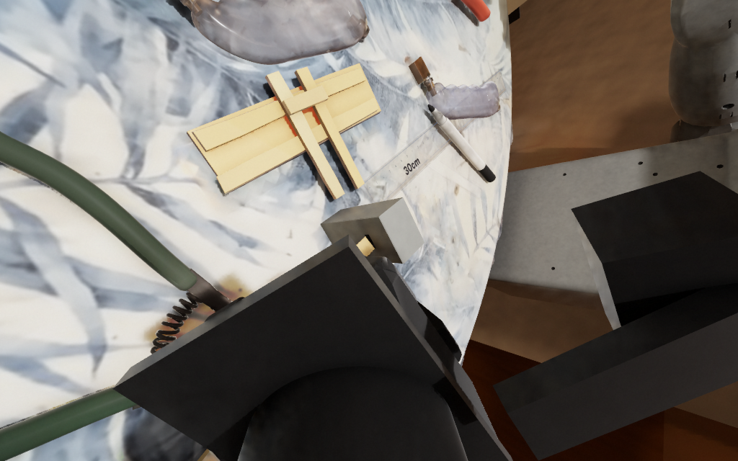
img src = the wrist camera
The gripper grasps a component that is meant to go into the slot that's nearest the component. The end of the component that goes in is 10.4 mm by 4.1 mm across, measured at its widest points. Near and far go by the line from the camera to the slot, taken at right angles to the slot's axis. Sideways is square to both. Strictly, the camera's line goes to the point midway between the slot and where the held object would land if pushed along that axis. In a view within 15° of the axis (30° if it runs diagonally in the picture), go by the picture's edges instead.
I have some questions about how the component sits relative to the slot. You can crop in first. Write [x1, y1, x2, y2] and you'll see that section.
[320, 180, 420, 280]
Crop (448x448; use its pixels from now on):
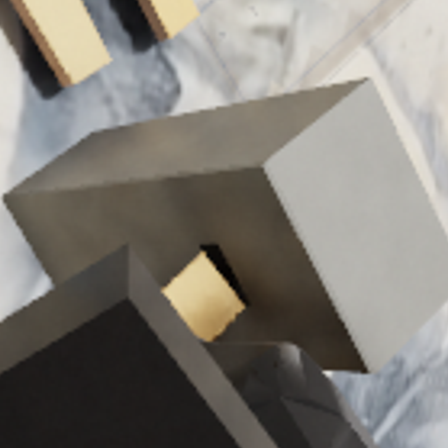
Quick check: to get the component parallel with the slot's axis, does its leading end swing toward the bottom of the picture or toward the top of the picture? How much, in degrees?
3.5 degrees down
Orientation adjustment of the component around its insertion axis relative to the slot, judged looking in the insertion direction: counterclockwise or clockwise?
clockwise
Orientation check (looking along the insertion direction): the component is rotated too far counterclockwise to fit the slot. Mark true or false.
True
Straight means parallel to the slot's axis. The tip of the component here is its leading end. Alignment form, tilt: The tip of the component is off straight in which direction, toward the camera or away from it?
The tip is off straight by 7.9° toward the camera.
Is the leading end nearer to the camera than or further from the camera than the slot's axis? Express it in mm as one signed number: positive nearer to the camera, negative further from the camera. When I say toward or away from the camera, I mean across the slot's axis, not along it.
0
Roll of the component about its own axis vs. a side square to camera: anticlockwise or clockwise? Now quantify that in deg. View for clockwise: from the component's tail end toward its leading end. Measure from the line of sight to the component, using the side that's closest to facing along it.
4.3 degrees clockwise
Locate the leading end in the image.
[223, 280]
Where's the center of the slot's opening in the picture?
[225, 275]
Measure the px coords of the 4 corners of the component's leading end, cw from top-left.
[195, 257], [204, 251], [252, 303], [242, 308]
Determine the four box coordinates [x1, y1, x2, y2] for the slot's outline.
[198, 243, 252, 306]
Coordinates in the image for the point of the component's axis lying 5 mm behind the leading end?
[200, 302]
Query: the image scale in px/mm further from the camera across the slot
3.4
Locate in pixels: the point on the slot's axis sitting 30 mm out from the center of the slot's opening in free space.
[76, 402]
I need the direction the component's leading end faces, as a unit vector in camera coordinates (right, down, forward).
[0.67, -0.63, 0.40]
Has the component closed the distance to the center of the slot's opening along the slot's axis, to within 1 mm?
yes
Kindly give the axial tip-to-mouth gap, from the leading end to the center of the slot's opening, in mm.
1
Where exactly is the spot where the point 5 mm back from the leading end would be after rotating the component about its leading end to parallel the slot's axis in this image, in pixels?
[200, 299]
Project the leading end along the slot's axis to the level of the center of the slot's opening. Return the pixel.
[227, 276]
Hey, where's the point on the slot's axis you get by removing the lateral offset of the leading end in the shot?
[221, 278]
